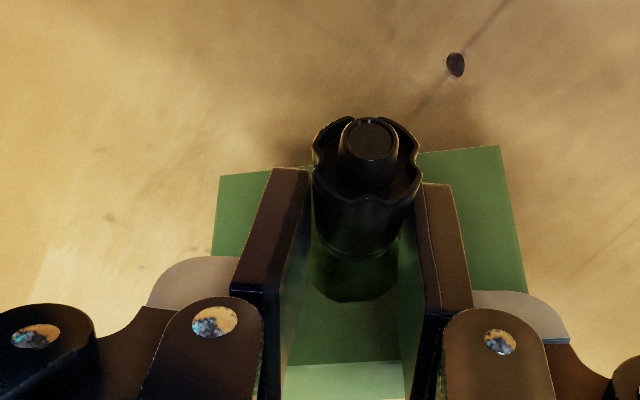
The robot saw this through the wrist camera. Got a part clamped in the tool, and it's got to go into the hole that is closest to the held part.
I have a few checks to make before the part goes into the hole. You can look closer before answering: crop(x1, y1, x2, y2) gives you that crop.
crop(250, 110, 510, 370)
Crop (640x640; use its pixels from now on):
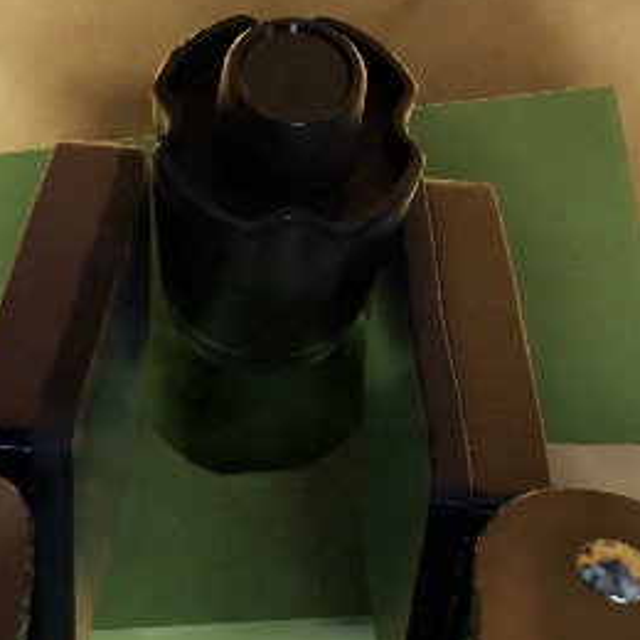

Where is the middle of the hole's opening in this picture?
[257, 366]

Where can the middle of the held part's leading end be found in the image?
[259, 288]

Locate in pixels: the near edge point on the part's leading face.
[285, 376]

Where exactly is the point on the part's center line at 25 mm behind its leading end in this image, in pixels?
[290, 103]

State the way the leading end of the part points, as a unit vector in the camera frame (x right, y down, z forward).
[-0.03, 0.52, 0.85]

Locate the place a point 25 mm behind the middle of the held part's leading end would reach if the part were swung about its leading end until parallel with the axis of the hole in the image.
[203, 99]

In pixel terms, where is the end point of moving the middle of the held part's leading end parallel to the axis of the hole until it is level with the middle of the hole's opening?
[282, 366]

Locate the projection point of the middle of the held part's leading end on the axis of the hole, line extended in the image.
[232, 289]

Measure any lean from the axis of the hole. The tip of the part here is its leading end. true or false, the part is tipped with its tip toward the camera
false

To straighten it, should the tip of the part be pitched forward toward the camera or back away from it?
The tip should be pitched forward toward the camera.

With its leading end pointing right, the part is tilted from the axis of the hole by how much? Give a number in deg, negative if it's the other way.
-12
